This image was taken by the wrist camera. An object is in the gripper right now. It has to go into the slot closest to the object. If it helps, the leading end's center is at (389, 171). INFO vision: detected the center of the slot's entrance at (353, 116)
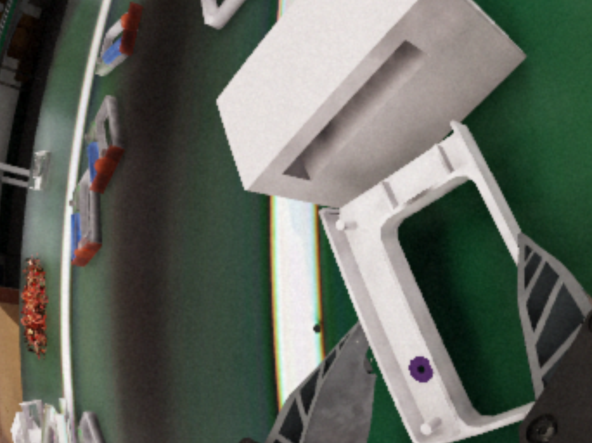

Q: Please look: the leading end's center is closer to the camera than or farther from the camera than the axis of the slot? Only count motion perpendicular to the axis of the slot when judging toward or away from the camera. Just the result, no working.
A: farther
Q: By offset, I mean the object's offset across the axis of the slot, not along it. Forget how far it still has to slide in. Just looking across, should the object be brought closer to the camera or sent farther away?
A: closer
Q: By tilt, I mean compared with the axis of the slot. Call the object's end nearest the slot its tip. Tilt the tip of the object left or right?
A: Left
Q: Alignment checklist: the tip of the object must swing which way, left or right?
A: left
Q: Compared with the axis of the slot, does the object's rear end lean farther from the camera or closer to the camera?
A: farther
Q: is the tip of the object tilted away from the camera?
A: no
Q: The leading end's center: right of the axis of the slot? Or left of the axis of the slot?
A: right
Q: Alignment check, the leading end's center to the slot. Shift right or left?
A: left
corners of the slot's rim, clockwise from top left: (405, 39), (431, 56), (311, 181), (281, 174)
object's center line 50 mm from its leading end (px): (446, 300)
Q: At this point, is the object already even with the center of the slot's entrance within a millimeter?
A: no
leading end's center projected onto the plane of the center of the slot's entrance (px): (367, 133)
